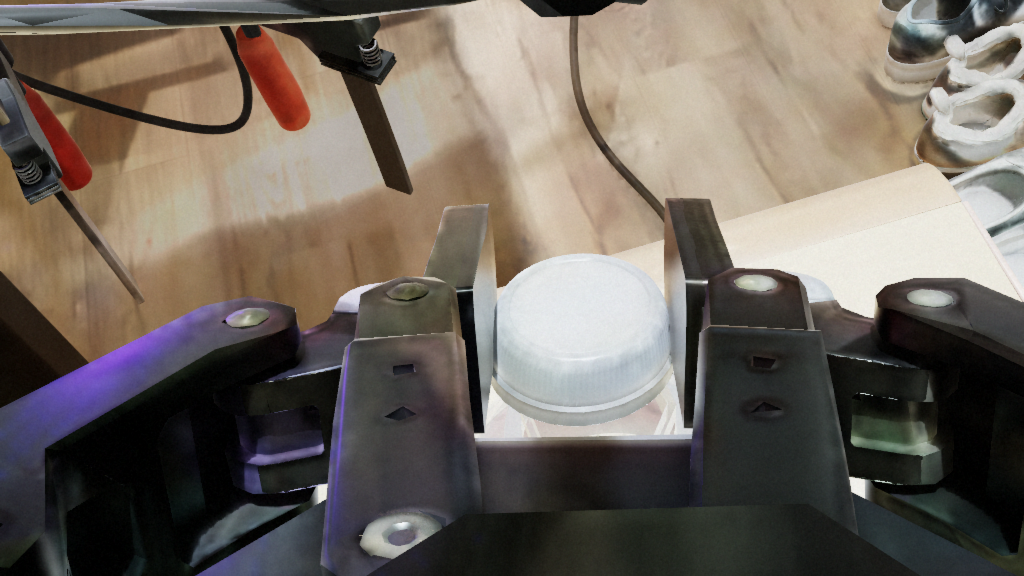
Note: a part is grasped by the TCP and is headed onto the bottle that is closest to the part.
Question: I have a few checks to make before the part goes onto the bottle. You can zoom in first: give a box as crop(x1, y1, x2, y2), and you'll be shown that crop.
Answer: crop(440, 250, 740, 550)
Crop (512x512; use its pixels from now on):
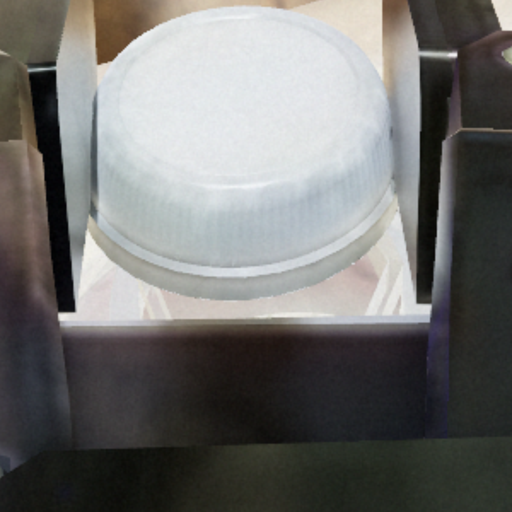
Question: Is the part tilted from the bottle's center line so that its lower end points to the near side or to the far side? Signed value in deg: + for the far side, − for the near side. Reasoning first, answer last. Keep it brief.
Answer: If it were straight, the part would be seen about 27° from end-on
It's seen about 45° from end-on
Its upper end leans 45 - 27 = 18° to the far side, so its lower end points to the near side
So: -18
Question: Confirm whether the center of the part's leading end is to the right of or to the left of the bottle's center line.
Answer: left
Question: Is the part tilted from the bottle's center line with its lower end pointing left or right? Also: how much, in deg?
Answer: 3 deg left
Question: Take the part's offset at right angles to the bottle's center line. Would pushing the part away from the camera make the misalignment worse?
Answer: Yes
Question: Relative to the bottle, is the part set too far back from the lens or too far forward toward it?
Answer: Too far back from the lens, 6.0 mm.
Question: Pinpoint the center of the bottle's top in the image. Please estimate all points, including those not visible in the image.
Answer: (266, 262)
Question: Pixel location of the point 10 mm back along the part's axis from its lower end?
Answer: (237, 104)
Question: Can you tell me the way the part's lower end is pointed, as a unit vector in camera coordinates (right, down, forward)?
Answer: [0.07, 0.75, 0.66]
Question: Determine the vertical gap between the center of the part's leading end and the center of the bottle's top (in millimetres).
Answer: 4.9
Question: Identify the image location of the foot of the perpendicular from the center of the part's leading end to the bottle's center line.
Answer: (264, 239)
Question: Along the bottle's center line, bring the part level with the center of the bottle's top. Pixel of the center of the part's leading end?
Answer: (242, 206)
